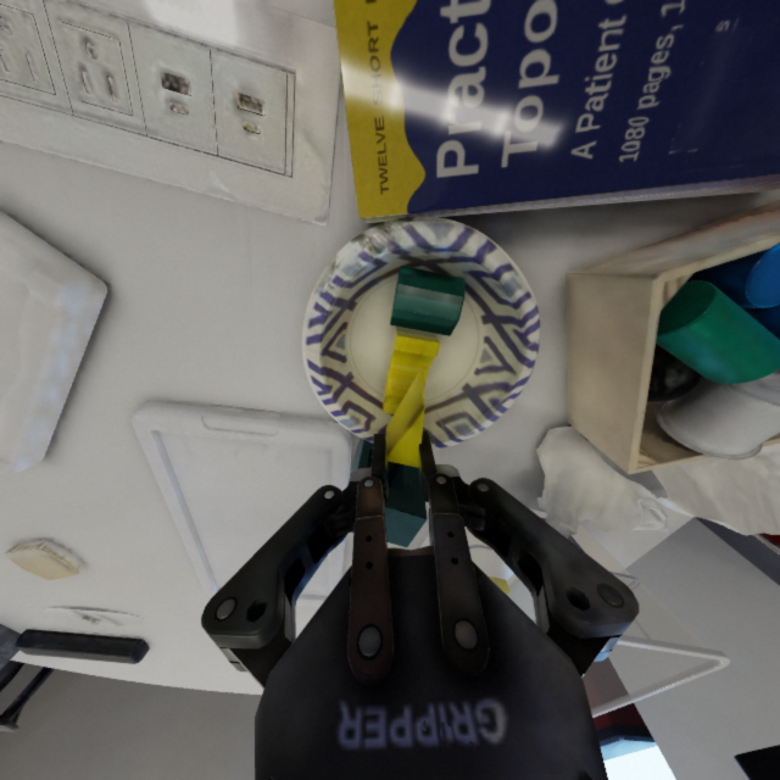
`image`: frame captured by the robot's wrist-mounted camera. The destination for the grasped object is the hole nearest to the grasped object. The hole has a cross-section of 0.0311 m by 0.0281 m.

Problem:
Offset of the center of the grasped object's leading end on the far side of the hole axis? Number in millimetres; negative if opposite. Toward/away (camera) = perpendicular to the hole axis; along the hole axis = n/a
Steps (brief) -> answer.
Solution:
Leading end at (401, 446), hole at (385, 469)
Gap along the axis ≈ 18.3 mm
Pushed straight in, it lands at (392, 464)
Its miss has a component of 7.4 px away from the camera
Scale that way ≈ 0.92 px/mm
Offset = 7.4 / 0.92 = 8.0 mm
So: +8.0
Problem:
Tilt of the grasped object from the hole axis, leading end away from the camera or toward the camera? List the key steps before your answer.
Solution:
If it were straight, the grasped object would be seen about 54° from end-on
It's seen about 40° from end-on
Its back end leans 54 - 40 = 14° toward the camera, so its leading end points away from the camera
So: away
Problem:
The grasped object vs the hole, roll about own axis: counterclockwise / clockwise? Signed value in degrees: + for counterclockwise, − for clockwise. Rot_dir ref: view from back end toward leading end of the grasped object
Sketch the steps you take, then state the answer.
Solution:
Across its leading end, its midline runs from (385, 443) to (417, 450)
Matched to the hole, that would run from (385, 441) to (417, 452)
So it's rolled about 7° counterclockwise
So: +7
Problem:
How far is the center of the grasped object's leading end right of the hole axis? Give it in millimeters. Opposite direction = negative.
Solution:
+2.9
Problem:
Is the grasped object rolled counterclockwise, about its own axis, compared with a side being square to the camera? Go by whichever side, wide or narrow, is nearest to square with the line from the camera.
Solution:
yes
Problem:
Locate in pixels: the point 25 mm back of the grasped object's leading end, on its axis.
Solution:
(416, 427)
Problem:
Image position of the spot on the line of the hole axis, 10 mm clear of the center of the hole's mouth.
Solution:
(390, 459)
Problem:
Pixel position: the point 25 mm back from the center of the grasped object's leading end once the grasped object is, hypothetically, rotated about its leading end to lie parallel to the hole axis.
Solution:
(415, 420)
